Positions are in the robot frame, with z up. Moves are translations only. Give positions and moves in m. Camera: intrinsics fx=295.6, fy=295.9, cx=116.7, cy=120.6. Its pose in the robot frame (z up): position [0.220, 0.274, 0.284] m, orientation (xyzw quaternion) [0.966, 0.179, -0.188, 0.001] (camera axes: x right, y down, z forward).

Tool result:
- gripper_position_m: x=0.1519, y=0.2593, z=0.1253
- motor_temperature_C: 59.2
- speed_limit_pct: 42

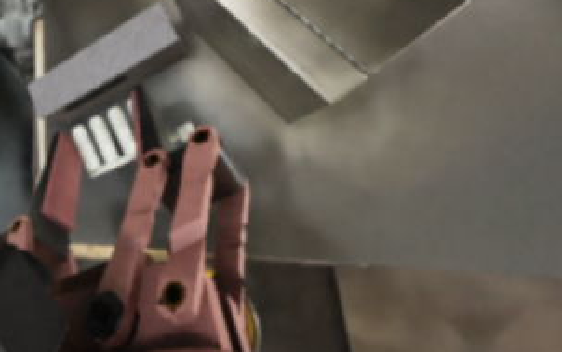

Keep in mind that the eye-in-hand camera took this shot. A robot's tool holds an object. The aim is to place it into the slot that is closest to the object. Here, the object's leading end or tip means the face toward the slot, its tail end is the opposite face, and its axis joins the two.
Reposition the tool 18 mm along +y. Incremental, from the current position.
x=0.0000, y=0.0180, z=0.0000
